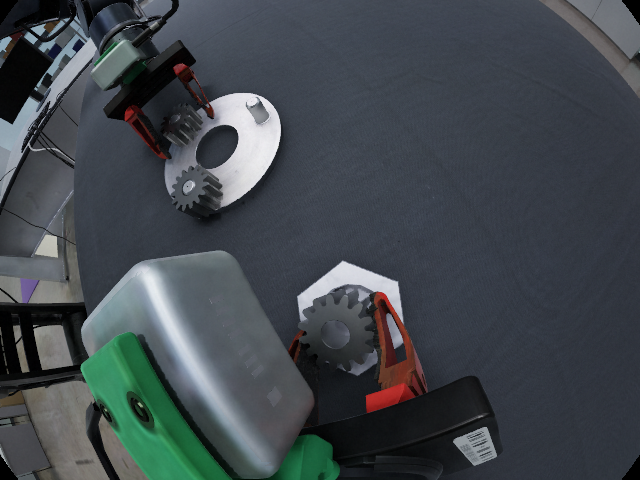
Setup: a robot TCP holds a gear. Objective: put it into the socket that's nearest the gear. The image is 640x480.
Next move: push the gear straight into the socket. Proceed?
No. Swing the gear's tail end 9° to the right and 7° toward the top of the picture, pivoting on its leading end. Shift the gear 1.6 mm to the right and 2.0 mm toward the top of the picture. Then slide it straight in.
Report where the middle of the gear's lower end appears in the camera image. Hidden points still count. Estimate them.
(347, 323)
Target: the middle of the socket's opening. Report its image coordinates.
(350, 319)
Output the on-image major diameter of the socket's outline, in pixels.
71 px
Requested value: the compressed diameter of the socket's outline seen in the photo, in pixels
70 px
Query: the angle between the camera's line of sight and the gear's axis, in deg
20°
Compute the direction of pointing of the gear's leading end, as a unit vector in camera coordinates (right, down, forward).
[0.34, 0.07, 0.94]
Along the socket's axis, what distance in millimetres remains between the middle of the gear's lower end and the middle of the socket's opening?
Unclear when looking along the axis: about 0 to 11 mm. A side view would help.
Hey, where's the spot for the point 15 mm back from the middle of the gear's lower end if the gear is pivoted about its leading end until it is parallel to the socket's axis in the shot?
(344, 326)
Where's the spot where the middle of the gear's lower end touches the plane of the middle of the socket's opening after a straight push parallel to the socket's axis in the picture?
(348, 322)
